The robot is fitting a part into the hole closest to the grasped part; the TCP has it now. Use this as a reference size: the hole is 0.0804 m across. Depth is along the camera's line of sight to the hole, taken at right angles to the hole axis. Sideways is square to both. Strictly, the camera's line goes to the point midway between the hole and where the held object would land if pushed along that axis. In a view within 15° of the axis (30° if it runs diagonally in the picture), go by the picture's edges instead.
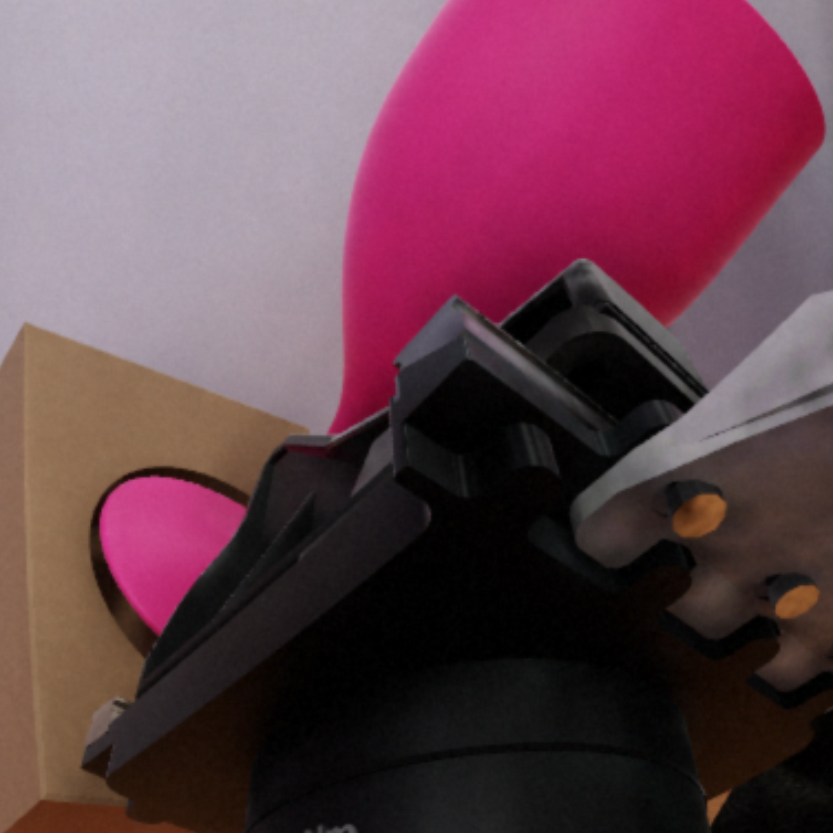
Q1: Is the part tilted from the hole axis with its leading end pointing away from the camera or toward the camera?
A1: Toward

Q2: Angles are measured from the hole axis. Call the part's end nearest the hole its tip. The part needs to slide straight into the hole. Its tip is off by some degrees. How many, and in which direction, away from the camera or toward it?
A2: 9 degrees, toward the camera.

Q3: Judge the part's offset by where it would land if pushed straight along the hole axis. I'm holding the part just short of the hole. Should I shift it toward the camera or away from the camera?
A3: I should shift it away from the camera.
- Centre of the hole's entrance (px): [227, 583]
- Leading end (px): [231, 585]
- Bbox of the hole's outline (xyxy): [90, 466, 346, 720]
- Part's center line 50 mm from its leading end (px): [352, 436]
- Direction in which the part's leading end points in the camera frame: [-0.55, 0.75, 0.37]
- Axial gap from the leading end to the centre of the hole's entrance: 6 mm
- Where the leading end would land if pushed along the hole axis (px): [218, 598]
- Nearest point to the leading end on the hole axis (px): [240, 570]
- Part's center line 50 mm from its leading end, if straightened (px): [357, 456]
